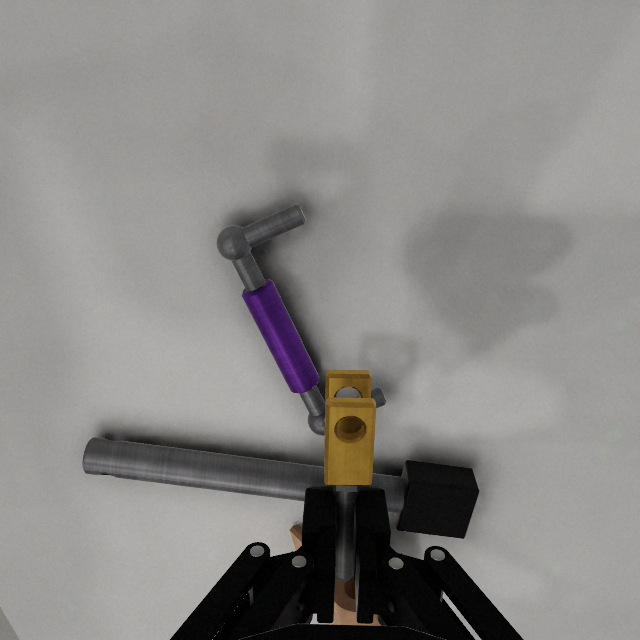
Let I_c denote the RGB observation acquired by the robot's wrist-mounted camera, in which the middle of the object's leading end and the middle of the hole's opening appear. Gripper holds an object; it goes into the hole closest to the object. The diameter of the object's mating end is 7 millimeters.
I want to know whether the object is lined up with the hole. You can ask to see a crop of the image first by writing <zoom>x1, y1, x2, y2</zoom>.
<zoom>250, 450, 440, 640</zoom>
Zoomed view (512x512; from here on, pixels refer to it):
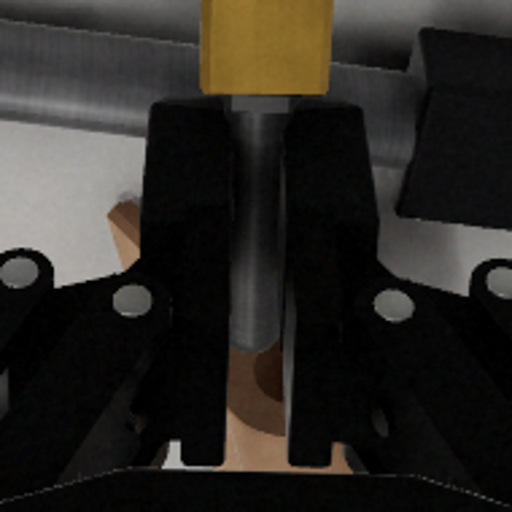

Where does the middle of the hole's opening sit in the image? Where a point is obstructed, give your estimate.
[299, 364]

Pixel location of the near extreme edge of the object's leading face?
[254, 364]

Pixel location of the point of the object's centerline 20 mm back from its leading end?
[255, 194]

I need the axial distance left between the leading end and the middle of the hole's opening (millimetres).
14.9 mm

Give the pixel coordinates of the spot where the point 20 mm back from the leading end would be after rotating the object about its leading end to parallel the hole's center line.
[211, 203]

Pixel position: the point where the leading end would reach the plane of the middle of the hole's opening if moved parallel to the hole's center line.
[276, 439]

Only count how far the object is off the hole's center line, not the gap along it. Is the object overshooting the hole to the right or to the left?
left

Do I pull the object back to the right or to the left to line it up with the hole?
right

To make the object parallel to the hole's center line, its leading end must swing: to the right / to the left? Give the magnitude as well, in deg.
Right, 13°

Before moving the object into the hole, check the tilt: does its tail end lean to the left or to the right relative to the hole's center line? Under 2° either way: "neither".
Right

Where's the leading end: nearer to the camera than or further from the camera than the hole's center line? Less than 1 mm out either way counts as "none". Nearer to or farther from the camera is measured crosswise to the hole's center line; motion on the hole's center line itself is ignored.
Nearer
